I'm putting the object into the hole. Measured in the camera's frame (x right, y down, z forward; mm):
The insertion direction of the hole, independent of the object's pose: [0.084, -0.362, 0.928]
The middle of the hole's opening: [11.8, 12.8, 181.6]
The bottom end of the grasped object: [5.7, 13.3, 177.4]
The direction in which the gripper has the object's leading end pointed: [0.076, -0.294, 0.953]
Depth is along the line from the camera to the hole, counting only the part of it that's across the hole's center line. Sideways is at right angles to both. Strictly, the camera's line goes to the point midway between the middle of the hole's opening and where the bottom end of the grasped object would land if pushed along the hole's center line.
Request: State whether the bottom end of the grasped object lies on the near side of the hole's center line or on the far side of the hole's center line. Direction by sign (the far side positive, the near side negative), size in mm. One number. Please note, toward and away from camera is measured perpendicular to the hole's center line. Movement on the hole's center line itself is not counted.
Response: -1
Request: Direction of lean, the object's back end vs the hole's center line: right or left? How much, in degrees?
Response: 0°
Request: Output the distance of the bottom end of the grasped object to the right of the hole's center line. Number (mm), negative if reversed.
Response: -6
